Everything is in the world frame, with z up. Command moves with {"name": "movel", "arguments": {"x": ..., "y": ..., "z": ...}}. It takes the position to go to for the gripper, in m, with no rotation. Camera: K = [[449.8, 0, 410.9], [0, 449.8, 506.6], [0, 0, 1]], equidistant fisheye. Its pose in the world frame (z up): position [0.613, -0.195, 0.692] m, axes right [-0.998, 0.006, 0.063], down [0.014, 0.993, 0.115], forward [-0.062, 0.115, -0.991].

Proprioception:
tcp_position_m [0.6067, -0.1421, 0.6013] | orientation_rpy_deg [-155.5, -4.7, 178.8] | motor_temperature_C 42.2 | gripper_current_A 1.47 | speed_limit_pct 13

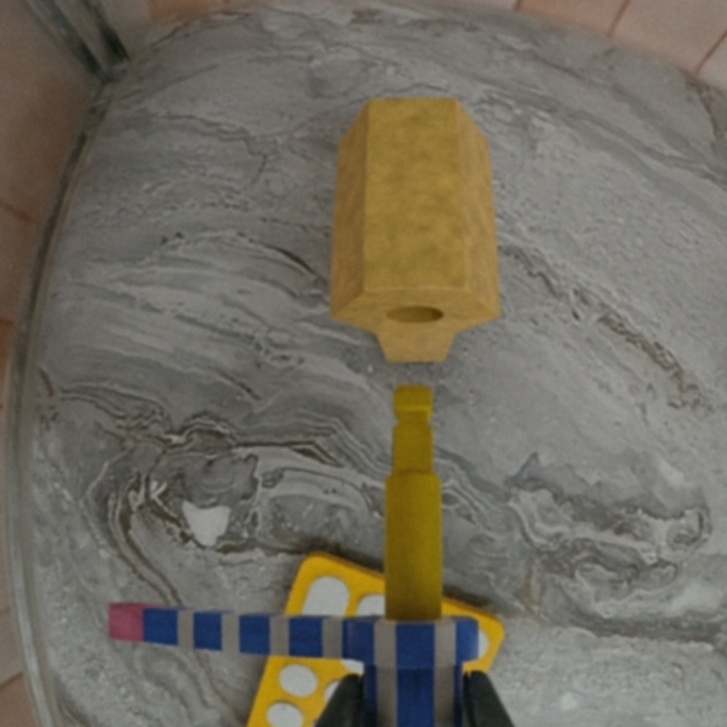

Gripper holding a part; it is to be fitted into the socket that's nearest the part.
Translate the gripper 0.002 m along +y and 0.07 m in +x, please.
{"name": "movel", "arguments": {"x": 0.6767, "y": -0.1401, "z": 0.6013}}
